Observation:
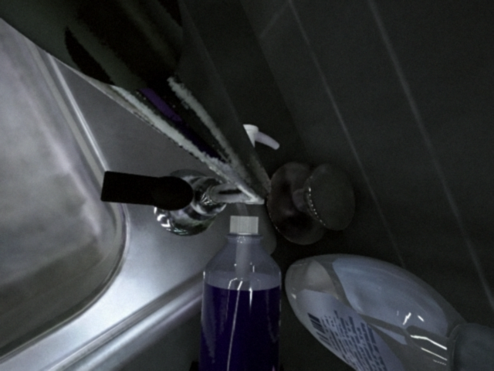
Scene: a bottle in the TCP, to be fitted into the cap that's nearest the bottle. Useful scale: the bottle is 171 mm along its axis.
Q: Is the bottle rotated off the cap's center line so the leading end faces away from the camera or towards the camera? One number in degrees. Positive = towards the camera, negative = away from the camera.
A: -1.4
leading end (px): (244, 216)
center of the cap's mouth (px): (245, 203)
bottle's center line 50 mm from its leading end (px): (241, 298)
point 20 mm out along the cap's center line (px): (243, 234)
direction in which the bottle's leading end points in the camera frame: [0.04, -0.99, 0.12]
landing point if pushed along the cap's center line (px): (245, 203)
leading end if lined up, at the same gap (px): (244, 216)
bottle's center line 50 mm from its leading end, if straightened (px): (241, 298)
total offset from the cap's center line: 3.3 mm
